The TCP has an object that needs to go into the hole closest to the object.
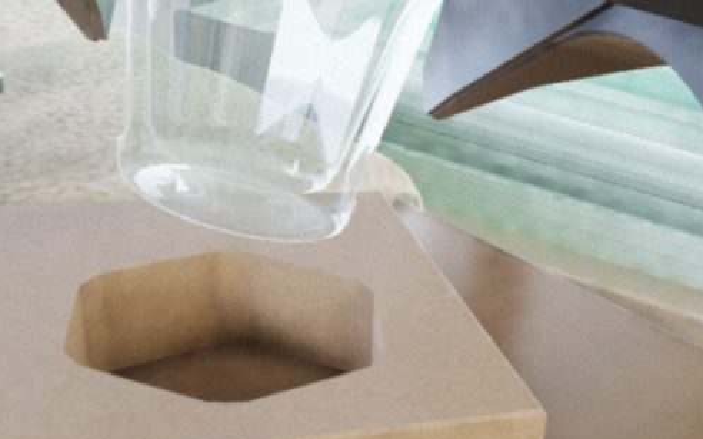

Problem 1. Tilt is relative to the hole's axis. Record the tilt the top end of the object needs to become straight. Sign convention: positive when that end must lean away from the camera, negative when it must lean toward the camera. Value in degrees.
-5°

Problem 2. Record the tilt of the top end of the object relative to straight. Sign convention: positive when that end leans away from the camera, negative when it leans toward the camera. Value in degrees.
5°

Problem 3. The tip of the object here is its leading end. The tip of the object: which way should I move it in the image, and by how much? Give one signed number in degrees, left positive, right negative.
-13°

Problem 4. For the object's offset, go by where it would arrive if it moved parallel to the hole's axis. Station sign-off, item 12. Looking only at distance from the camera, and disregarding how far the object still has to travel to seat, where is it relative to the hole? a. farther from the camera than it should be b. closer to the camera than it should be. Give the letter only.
a

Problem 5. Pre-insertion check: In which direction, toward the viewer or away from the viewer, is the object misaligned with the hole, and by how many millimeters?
Away from the viewer, 30.7 mm

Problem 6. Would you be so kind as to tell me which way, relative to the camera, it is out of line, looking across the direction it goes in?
Away from the camera

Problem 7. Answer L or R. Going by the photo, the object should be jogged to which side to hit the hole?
L
